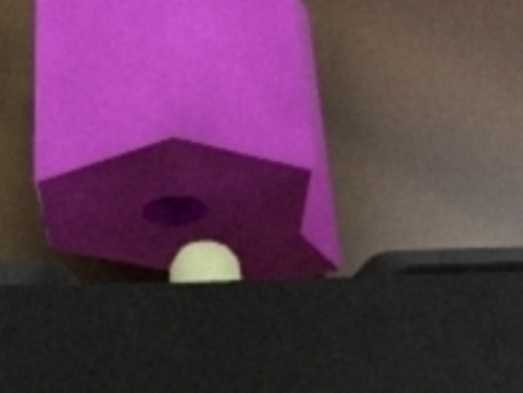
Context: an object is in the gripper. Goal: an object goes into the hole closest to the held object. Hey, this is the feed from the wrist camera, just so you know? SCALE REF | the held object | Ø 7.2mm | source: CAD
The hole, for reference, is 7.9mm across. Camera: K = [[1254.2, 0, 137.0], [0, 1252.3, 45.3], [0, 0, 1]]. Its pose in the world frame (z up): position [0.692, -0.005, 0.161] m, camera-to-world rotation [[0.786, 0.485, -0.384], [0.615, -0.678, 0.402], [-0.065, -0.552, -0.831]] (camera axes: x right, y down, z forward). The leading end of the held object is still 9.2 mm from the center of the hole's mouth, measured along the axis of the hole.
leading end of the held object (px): (204, 250)
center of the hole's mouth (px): (174, 211)
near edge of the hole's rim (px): (173, 195)
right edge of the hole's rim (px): (208, 209)
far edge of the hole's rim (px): (175, 226)
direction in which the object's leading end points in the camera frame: [0.00, -0.76, 0.65]
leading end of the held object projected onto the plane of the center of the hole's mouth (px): (199, 174)
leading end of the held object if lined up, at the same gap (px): (178, 284)
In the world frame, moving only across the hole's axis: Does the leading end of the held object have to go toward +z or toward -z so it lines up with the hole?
-z
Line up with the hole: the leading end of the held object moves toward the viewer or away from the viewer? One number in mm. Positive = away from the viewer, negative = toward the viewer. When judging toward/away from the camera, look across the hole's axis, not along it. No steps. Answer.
9
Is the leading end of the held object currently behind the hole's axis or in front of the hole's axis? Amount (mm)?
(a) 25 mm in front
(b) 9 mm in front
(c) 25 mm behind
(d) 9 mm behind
b
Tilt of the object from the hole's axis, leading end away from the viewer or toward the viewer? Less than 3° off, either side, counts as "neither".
away
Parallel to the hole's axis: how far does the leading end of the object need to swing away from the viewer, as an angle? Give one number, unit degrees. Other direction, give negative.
-7
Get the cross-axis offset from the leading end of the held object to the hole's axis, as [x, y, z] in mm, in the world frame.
[-2.4, -2.0, -8.7]
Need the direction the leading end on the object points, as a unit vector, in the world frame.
[-0.62, 0.78, -0.12]
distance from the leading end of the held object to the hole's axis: 9 mm
